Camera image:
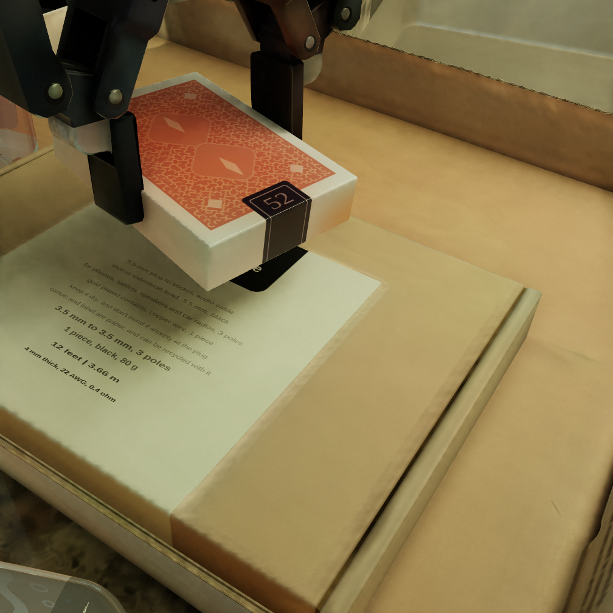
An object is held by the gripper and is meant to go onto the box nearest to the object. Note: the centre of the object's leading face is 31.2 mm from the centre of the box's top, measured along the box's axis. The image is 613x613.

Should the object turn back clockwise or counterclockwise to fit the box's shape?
counterclockwise

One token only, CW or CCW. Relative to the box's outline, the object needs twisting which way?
CCW

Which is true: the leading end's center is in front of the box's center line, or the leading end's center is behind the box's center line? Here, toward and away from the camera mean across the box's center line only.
behind

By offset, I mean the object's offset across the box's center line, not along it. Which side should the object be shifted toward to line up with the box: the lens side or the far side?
the lens side

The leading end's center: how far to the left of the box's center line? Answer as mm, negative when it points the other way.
-8

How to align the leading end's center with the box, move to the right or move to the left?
left

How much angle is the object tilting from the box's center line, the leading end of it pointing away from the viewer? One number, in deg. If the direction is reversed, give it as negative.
3

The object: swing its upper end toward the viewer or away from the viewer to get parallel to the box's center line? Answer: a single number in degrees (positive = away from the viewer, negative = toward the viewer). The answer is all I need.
3

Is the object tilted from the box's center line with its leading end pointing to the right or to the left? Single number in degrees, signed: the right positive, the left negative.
-3

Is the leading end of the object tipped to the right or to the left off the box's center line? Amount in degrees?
3° left
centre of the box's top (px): (182, 280)
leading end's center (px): (200, 188)
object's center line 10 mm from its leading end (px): (200, 165)
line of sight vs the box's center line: 51°
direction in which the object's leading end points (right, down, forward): [-0.12, 0.72, 0.68]
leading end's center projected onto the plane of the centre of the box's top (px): (202, 255)
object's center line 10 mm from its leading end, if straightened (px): (199, 164)
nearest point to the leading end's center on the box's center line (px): (178, 212)
